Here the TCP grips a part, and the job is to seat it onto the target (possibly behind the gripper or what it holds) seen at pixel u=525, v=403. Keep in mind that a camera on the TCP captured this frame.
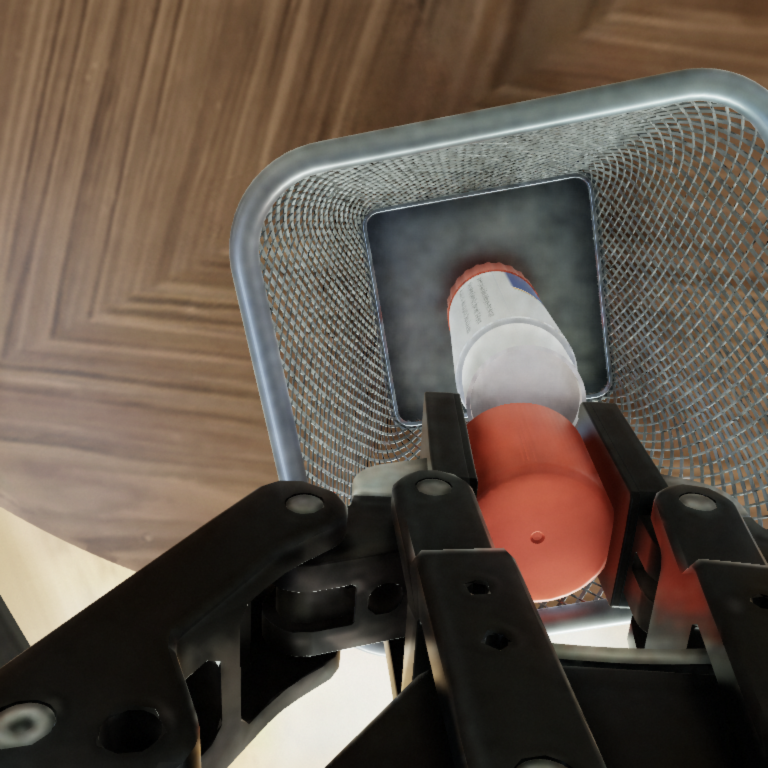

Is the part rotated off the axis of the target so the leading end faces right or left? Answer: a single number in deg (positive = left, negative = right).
0
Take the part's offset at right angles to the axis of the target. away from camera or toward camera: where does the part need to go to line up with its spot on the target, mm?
toward camera, 10.3 mm
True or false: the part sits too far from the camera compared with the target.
True
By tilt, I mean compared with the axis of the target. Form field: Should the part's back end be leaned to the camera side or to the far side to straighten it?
The back end should be leaned 6° to the camera side.
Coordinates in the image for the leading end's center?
(517, 466)
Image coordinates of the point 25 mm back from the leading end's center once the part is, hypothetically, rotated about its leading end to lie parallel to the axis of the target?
(532, 522)
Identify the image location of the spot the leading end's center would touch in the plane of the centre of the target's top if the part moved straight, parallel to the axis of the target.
(514, 458)
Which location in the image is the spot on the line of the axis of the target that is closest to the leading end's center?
(528, 409)
